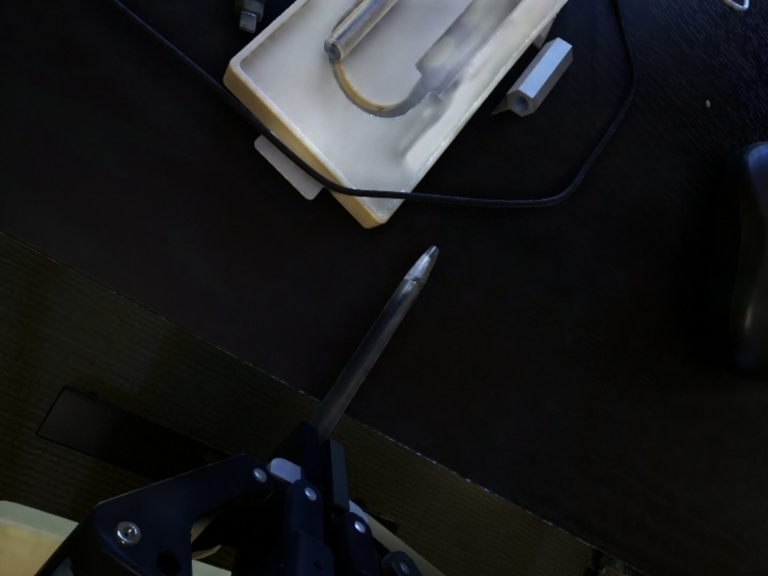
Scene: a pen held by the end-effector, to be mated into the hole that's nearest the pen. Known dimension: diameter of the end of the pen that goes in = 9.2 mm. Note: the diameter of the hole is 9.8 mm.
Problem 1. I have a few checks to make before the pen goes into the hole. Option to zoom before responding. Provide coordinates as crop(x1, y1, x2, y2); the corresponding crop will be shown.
crop(300, 10, 600, 310)
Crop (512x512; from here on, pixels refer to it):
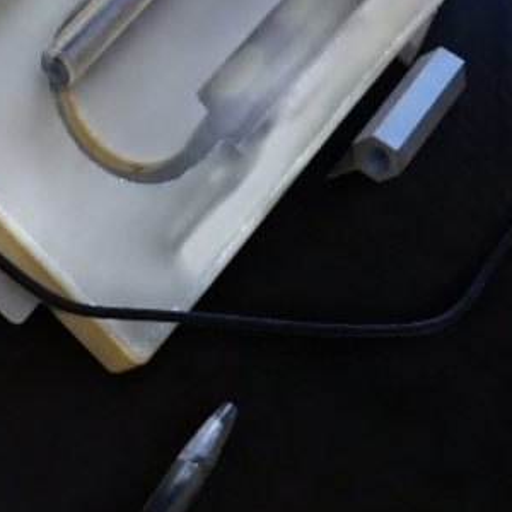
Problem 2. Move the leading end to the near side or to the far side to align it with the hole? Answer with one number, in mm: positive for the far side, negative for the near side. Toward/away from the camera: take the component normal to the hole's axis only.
-0.2
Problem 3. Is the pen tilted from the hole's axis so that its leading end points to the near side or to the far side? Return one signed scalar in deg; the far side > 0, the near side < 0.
+2
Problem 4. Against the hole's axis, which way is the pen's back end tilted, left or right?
right
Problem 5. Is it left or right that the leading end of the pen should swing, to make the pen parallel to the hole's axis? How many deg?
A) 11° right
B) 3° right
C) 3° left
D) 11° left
B
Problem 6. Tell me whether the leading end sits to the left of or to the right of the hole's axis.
right
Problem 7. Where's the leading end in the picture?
(230, 407)
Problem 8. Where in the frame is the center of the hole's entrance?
(375, 159)
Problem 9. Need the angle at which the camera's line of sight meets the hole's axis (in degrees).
47
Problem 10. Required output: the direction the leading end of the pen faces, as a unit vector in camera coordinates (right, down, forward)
[0.52, -0.78, 0.35]
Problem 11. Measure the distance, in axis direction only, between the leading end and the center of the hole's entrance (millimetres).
95.4
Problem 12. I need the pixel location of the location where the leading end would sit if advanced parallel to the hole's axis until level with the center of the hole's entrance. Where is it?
(400, 178)
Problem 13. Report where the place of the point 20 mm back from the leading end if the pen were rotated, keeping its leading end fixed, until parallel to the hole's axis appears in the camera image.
(189, 463)
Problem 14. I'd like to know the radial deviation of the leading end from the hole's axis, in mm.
9.4
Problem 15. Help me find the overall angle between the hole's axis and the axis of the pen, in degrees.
4
